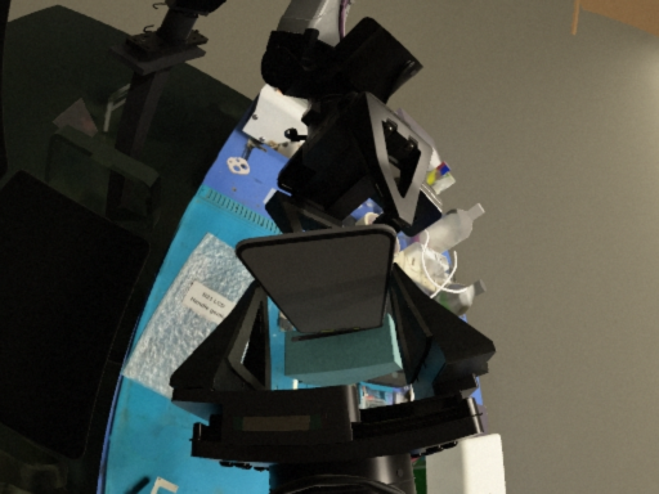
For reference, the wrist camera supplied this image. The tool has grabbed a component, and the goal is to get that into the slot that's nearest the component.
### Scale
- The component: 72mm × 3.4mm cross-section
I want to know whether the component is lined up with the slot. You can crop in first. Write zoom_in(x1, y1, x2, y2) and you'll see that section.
zoom_in(230, 120, 510, 400)
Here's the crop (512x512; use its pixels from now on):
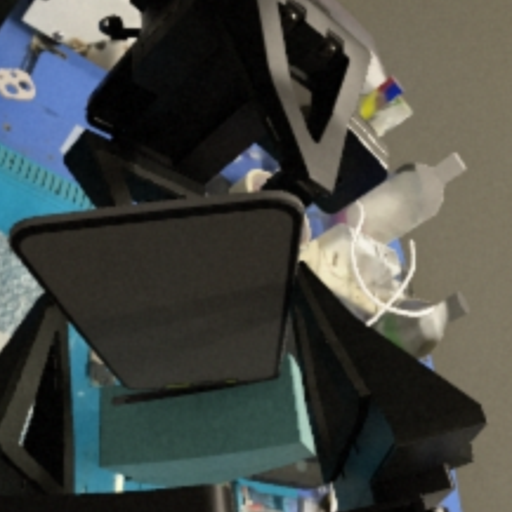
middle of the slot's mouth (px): [191, 389]
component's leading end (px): [201, 383]
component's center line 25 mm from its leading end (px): [196, 367]
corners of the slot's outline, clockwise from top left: [124, 395], [264, 372], [265, 380], [124, 403]
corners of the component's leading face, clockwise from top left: [136, 384], [268, 373], [268, 379], [136, 391]
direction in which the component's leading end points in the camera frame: [0.12, 0.52, 0.84]
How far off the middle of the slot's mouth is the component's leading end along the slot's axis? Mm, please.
Hard to tell at this size: probably 0 to 24 mm. A closer look would settle it.
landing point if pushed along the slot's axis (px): [207, 387]
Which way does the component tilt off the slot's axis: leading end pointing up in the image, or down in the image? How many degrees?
up, 3°
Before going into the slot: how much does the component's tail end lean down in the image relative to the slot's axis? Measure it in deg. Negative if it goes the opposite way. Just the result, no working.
3
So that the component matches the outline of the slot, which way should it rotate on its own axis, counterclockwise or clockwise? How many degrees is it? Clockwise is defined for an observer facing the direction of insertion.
0°
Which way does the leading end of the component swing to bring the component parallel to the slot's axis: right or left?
right
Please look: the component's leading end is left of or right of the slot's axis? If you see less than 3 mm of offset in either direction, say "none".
right
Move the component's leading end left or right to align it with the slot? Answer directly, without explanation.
left
